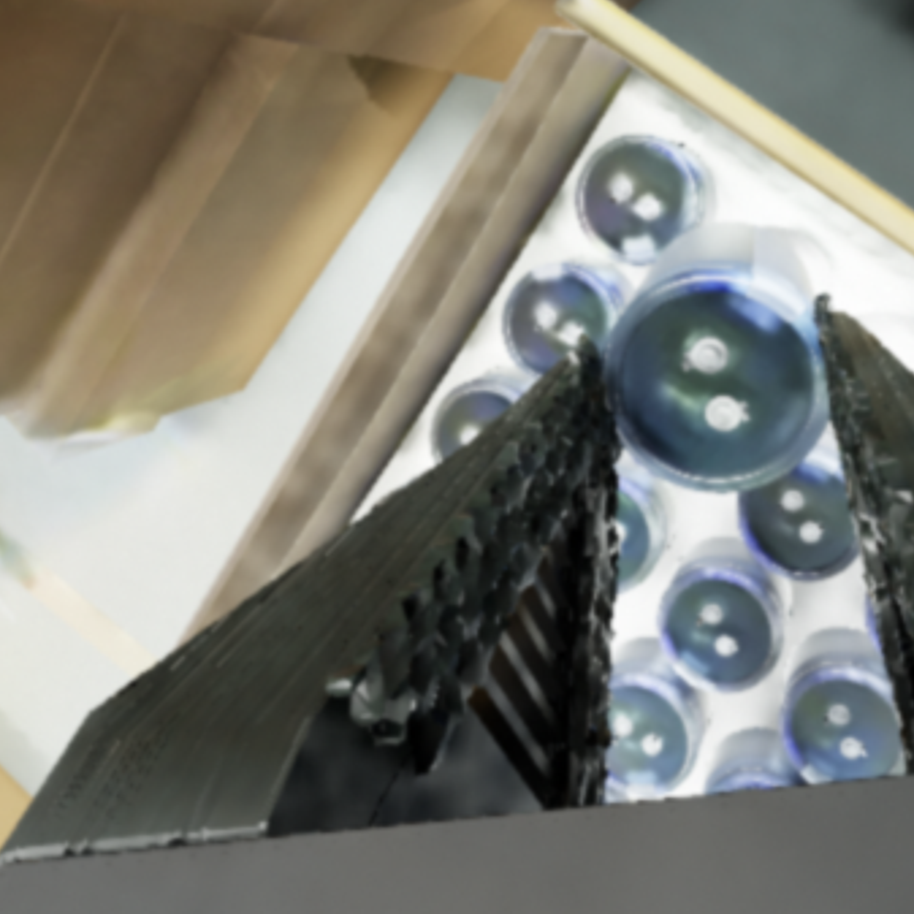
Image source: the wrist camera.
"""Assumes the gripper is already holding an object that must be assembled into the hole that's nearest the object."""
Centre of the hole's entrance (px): [769, 289]
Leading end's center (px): [729, 303]
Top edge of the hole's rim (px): [769, 225]
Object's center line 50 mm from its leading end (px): [716, 387]
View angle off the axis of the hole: 9.3°
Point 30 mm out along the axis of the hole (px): [755, 301]

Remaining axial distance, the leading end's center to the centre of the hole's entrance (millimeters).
Unclear when looking along the axis: about 46 to 70 mm. A side view would settle it.
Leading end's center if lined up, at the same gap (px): [735, 318]
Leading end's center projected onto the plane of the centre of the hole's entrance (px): [764, 278]
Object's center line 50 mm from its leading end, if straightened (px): [673, 342]

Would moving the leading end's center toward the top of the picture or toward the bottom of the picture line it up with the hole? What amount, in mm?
Down, 3.3 mm

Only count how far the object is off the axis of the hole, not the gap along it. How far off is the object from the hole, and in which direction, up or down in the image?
3.3 mm up

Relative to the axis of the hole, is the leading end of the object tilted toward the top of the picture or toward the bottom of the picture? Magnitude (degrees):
Up, 8.2°

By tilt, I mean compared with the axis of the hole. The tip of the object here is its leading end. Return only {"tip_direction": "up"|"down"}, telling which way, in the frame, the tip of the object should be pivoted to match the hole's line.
{"tip_direction": "down"}
